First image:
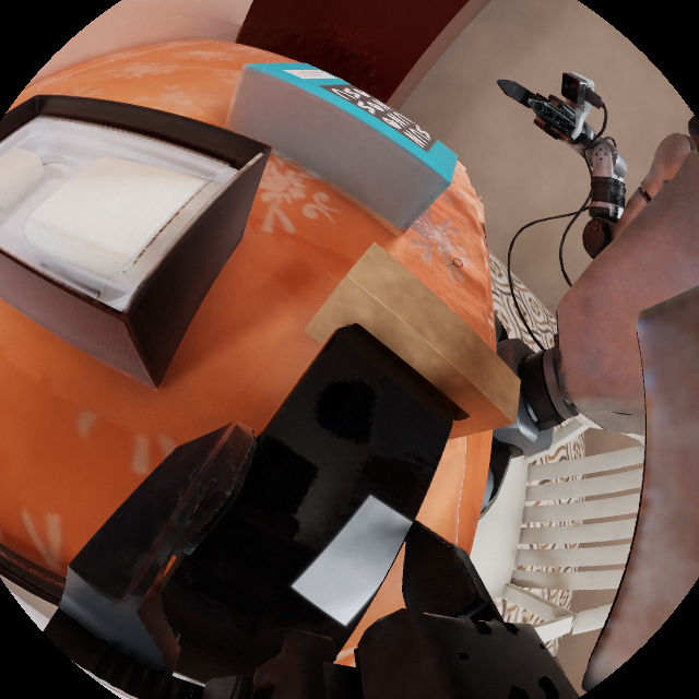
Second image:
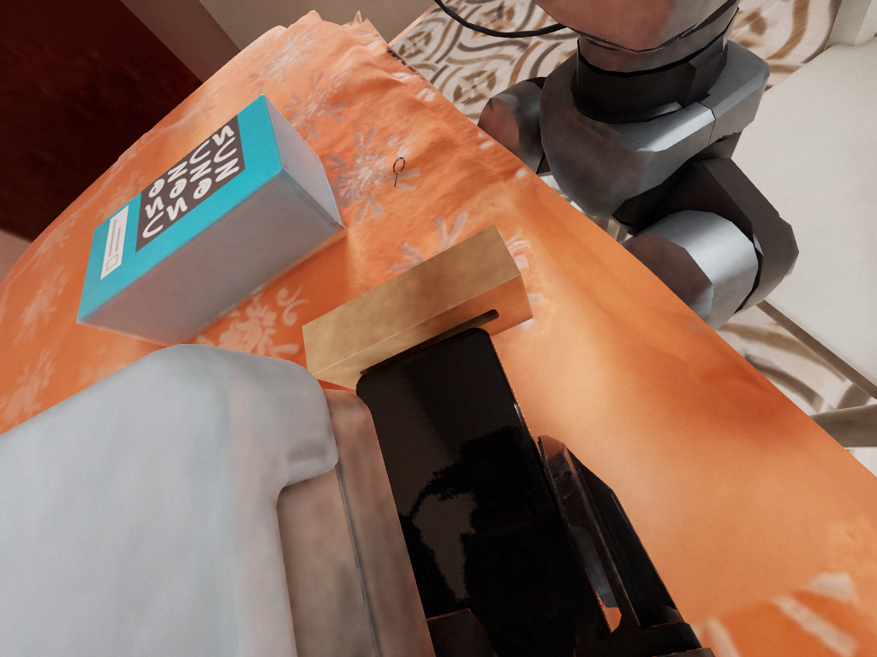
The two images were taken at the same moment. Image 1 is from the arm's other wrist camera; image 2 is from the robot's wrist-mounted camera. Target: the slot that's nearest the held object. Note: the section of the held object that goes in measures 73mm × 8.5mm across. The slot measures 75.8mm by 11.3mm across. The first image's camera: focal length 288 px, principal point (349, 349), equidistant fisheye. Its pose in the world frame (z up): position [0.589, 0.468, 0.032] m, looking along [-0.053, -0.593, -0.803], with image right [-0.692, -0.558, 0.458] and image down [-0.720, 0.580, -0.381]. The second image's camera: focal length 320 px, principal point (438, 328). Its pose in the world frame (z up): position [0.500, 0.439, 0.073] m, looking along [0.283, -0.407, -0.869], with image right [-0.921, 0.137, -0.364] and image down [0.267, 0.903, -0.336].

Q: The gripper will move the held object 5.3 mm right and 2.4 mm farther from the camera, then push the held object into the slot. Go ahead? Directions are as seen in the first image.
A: Not yet. Tilt the held object's rear end 2° right and 2° closer to the camera, pivoting on its leading end. Then make that move, and push it straight in.
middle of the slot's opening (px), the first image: (412, 377)
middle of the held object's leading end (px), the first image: (402, 372)
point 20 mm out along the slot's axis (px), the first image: (398, 412)
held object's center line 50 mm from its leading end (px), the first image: (351, 469)
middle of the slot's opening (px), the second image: (427, 345)
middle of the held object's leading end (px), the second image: (417, 352)
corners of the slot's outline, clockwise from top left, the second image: (357, 372), (495, 307), (500, 316), (369, 377)
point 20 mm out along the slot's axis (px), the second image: (439, 382)
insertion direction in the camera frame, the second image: [-0.30, -0.84, 0.45]
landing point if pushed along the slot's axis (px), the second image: (417, 350)
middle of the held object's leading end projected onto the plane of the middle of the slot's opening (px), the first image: (403, 370)
